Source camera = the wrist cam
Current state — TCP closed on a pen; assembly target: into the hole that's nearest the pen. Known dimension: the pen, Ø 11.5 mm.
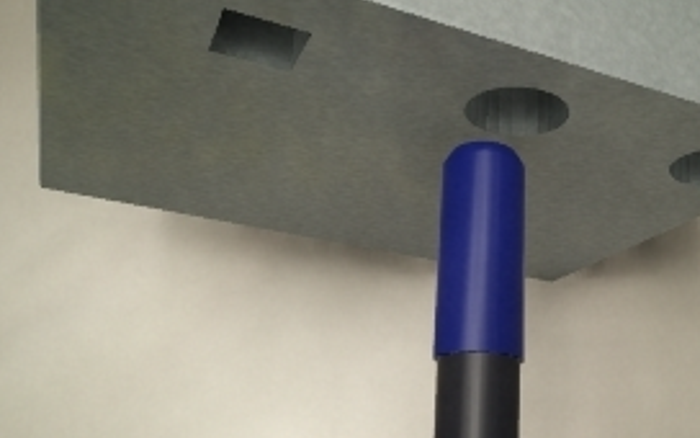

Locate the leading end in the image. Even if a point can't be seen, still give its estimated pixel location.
x=484, y=155
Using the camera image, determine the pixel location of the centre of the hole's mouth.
x=516, y=113
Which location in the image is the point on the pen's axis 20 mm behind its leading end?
x=480, y=299
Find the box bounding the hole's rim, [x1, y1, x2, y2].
[464, 86, 569, 136]
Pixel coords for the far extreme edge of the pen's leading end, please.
x=484, y=171
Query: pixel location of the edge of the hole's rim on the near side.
x=518, y=86
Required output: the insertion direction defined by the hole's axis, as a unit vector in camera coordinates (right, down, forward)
[0.04, -0.97, 0.26]
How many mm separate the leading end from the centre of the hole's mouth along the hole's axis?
9 mm
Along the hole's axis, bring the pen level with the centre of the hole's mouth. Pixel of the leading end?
x=486, y=93
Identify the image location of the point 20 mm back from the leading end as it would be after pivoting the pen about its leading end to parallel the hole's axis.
x=477, y=299
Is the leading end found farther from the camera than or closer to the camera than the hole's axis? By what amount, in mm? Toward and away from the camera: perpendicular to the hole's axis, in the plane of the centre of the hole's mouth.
5 mm closer
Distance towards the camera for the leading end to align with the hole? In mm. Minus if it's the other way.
-5
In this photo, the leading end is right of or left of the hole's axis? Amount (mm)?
4 mm left
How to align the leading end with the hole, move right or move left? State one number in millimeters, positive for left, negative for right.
-4
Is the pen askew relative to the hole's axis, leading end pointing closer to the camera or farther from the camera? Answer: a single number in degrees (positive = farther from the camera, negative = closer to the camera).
0
